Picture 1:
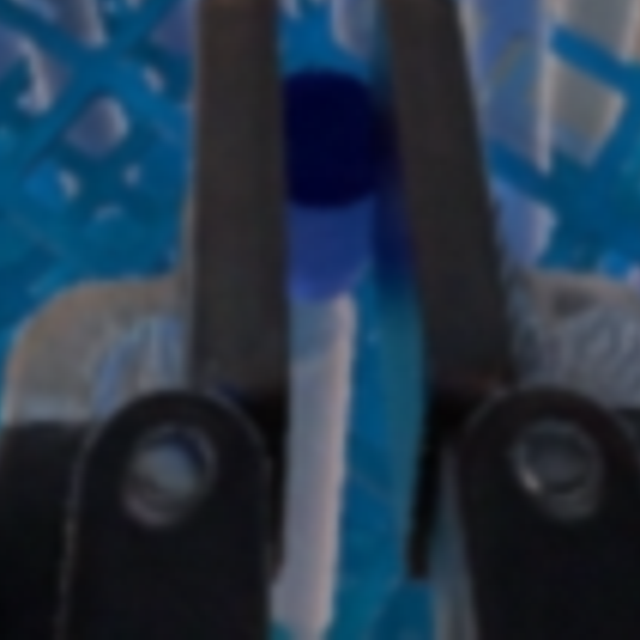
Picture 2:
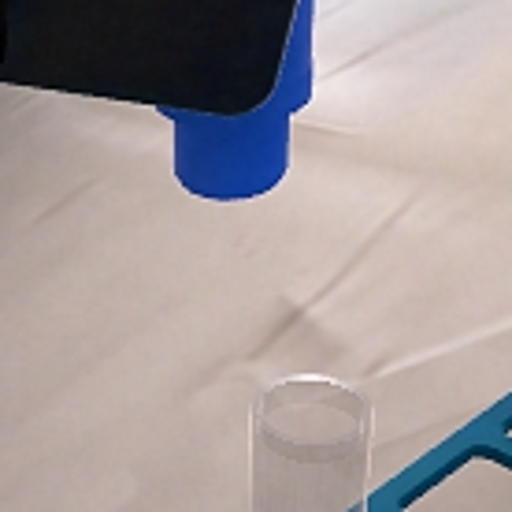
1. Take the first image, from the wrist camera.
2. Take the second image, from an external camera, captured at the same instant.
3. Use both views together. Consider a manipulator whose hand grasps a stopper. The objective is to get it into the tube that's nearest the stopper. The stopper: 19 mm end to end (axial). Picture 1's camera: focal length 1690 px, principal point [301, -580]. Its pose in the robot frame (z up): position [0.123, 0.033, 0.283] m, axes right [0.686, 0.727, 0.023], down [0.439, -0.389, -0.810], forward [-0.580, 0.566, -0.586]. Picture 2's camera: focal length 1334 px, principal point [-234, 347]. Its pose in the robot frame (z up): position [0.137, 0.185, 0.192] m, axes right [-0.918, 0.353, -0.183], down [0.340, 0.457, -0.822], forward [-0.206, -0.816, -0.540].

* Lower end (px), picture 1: [315, 253]
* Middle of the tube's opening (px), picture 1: [298, 313]
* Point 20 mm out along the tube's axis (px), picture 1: [302, 210]
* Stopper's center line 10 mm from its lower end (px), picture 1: [319, 192]
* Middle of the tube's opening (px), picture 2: [311, 409]
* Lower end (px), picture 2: [230, 177]
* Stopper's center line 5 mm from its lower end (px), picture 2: [230, 127]
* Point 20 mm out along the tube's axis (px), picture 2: [319, 238]
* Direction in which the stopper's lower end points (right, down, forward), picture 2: [0.18, 0.82, 0.55]
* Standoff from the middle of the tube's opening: 26.8 mm
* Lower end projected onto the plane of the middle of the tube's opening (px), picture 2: [228, 408]
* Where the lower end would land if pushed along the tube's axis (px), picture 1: [307, 392]

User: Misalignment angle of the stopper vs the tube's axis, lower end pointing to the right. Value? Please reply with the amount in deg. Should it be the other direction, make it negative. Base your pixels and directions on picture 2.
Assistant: 0

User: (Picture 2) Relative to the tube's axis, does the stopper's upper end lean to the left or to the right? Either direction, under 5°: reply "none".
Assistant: none

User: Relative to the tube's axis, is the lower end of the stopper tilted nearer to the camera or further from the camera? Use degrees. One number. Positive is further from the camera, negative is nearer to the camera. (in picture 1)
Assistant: 0

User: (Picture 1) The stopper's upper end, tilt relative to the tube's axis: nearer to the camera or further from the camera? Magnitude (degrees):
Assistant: 0°
